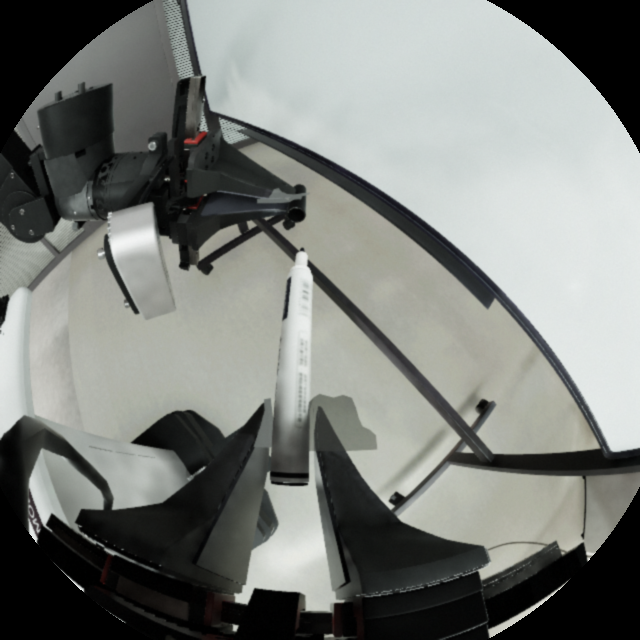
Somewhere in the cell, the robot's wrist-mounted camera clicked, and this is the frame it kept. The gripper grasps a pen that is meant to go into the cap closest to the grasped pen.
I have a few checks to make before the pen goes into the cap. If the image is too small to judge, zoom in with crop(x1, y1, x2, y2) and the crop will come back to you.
crop(250, 190, 360, 300)
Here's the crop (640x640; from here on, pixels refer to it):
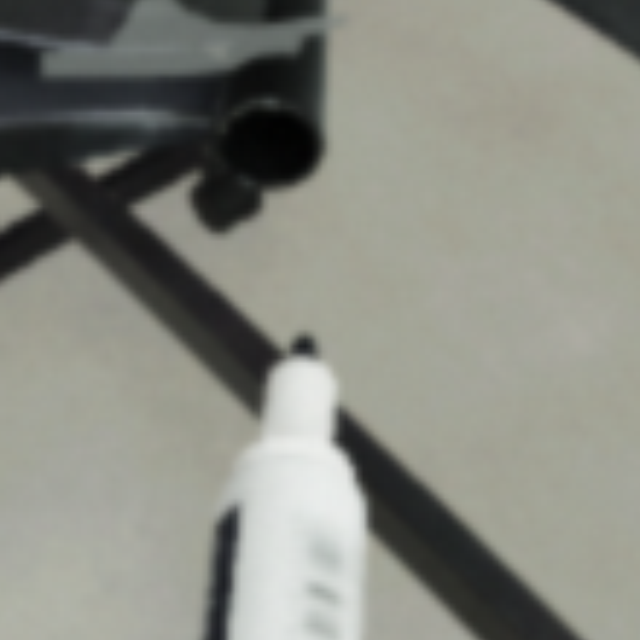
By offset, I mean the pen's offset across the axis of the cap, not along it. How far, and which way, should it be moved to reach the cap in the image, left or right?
6.8 mm left
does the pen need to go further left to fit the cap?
yes
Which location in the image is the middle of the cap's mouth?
[266, 147]
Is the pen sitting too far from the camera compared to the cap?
Yes
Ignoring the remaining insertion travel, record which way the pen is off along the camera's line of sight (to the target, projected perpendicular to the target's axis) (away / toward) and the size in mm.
Away, 6.6 mm
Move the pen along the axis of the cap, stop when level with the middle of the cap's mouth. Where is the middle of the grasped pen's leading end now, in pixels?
[316, 193]
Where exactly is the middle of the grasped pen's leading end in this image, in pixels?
[305, 337]
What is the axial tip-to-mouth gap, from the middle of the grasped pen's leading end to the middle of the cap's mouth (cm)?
2.68 cm
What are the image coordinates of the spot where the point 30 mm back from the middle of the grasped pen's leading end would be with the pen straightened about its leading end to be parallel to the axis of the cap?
[289, 543]
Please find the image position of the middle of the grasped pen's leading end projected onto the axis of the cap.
[248, 289]
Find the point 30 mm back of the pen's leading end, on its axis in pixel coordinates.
[289, 529]
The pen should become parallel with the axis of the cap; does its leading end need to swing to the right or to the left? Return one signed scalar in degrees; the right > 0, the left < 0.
0
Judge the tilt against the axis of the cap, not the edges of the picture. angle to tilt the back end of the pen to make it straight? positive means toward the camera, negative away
-4°
